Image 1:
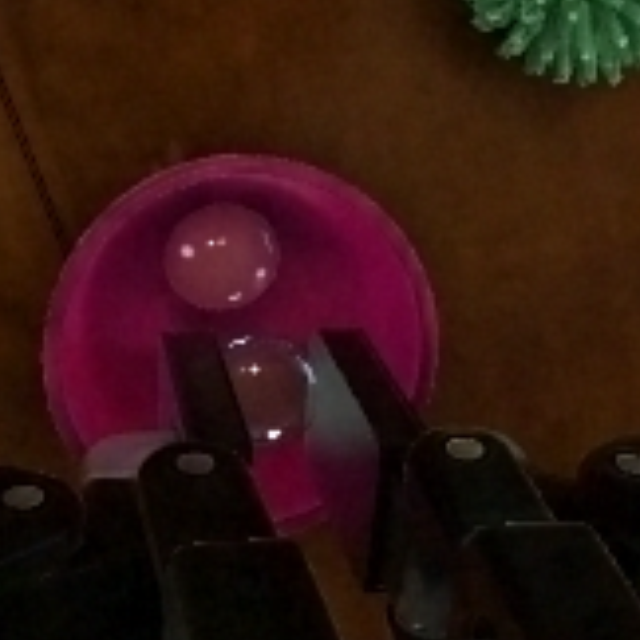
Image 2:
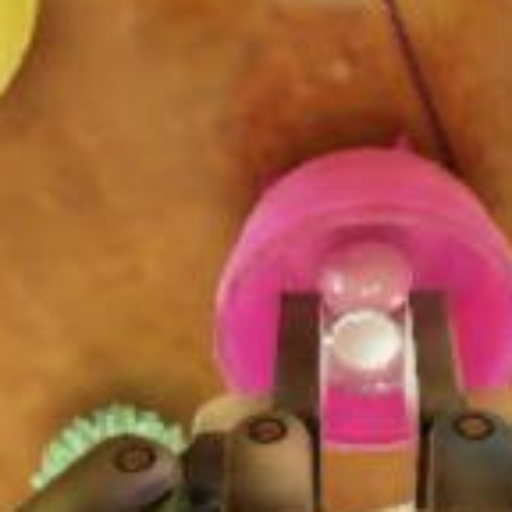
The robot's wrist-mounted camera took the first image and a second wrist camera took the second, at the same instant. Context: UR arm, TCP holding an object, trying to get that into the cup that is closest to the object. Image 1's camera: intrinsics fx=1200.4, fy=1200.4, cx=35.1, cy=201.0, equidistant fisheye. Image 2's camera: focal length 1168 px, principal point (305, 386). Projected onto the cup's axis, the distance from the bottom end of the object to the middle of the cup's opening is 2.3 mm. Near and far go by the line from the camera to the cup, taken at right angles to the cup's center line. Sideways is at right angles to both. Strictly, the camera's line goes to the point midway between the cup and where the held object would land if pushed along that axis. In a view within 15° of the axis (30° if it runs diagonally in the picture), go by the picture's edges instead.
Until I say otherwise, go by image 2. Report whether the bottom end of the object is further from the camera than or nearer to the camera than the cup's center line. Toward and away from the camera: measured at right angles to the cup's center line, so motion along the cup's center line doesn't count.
Nearer

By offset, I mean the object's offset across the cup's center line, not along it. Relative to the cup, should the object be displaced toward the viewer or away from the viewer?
Away from the viewer

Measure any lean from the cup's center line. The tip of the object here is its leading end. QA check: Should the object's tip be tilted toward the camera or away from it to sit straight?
The tip should be tilted 12.1° toward the camera.

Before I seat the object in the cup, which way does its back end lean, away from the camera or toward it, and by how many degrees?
Toward the camera, by 12.1 degrees.

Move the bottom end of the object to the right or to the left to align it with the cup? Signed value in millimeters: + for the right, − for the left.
1.1
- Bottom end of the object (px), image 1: (255, 382)
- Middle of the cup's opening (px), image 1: (245, 359)
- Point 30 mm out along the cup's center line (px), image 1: (276, 425)
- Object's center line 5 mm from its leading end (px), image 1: (261, 399)
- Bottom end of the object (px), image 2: (367, 341)
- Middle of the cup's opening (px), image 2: (373, 344)
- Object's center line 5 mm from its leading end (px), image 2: (367, 355)
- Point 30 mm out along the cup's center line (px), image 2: (383, 466)
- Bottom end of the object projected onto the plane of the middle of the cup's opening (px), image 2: (366, 332)
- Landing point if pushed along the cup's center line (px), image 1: (253, 378)
